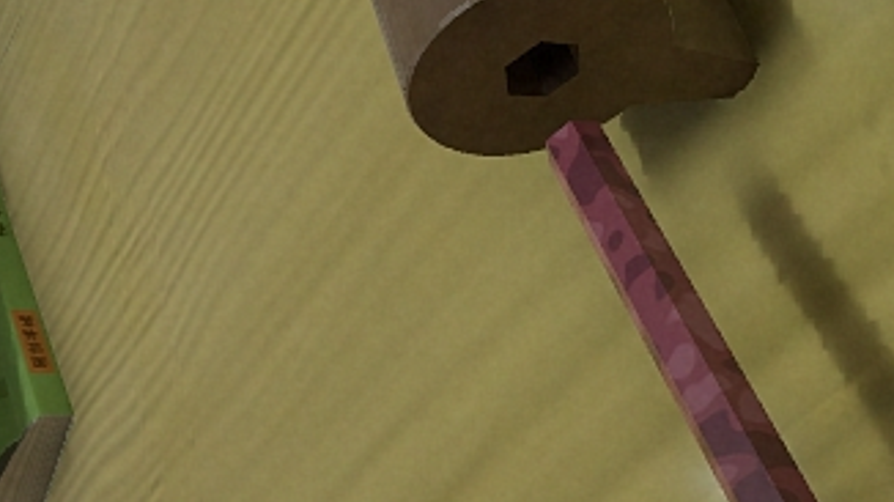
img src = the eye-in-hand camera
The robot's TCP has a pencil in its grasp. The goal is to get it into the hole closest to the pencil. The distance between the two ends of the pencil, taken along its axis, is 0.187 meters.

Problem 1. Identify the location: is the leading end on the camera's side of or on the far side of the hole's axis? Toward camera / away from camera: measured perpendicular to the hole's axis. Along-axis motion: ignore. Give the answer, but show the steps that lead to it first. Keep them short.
Leading end at (573, 142), hole at (543, 69)
Gap along the axis ≈ 8.8 mm
Pushed straight in, it lands at (549, 81)
Its miss has a component of 13.0 px away from the camera
Scale that way ≈ 5.37 px/mm
Offset = 13.0 / 5.37 = 2.4 mm
Answer: far side

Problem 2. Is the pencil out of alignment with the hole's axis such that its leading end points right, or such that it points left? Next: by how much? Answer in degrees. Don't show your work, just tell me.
left, 5°

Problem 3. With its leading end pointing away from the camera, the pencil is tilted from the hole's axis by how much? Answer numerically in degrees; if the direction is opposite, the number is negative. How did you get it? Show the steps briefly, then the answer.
Leading end at (573, 142)
30 mm back along its center line: (690, 352)
If it were straight, that would be at (669, 381)
The difference has a component of 15.2 px towards the camera
At about 4.07 px/mm, that's 15.2 / 4.07 = 3.7 mm
Its back end leans asin(3.7 / 30) = 7° that way, so its leading end points away from the camera
Answer: +7

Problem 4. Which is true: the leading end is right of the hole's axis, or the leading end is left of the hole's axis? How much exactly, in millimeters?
right, 0.2 mm

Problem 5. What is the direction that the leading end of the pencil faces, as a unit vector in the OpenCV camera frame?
[-0.37, -0.71, 0.59]

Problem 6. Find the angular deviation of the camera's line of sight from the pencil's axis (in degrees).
50°

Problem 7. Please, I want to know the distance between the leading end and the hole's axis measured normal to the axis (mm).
2.4 mm
